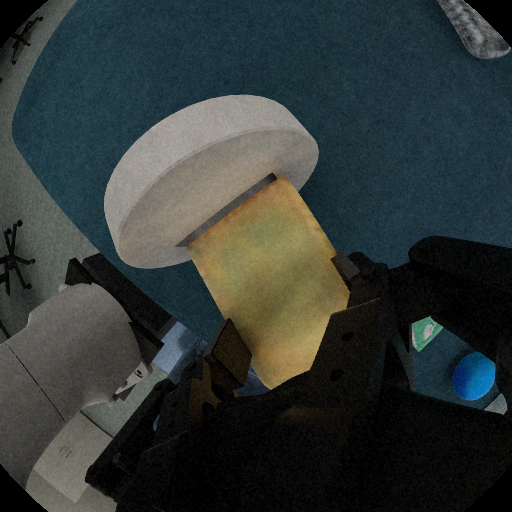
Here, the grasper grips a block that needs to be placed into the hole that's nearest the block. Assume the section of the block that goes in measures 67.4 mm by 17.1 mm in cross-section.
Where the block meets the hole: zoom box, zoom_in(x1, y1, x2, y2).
zoom_in(150, 90, 420, 360)
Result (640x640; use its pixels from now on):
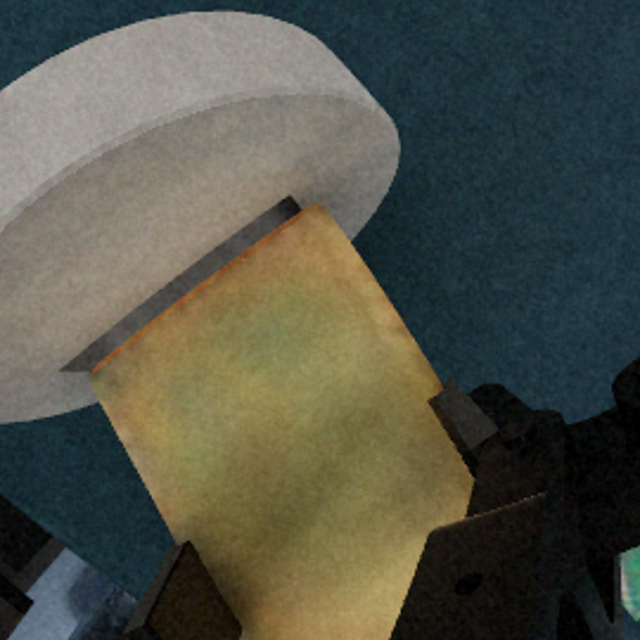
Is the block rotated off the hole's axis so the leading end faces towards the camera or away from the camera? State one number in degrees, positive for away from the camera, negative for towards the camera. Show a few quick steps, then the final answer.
If it were straight, the block would be seen about 70° from end-on
It's seen about 71° from end-on
Its back end leans 71 - 70 = 1° away from the camera, so its leading end points towards the camera
Answer: -1
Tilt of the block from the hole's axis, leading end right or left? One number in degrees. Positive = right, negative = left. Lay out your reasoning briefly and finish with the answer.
Leading end at [203, 289]
50 mm back along its center line: [317, 475]
If it were straight, that would be at [315, 477]
The difference has a component of 3.3 px right
At about 4.53 px/mm, that's 3.3 / 4.53 = 0.7 mm
Its back end leans asin(0.7 / 50) = 1° that way, so its leading end points left
Answer: -1
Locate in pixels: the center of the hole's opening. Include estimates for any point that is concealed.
[180, 293]
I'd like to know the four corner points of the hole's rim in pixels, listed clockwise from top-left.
[57, 371], [290, 194], [309, 218], [99, 371]
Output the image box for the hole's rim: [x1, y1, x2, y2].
[57, 194, 309, 371]
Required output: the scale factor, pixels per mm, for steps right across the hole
4.2
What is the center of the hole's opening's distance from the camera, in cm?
12.8 cm
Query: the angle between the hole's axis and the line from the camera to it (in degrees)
69°
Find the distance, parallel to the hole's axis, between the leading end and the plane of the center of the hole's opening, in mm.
2.2 mm
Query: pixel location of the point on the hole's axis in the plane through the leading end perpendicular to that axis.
[184, 301]
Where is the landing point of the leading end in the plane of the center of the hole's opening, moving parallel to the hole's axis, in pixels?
[199, 281]
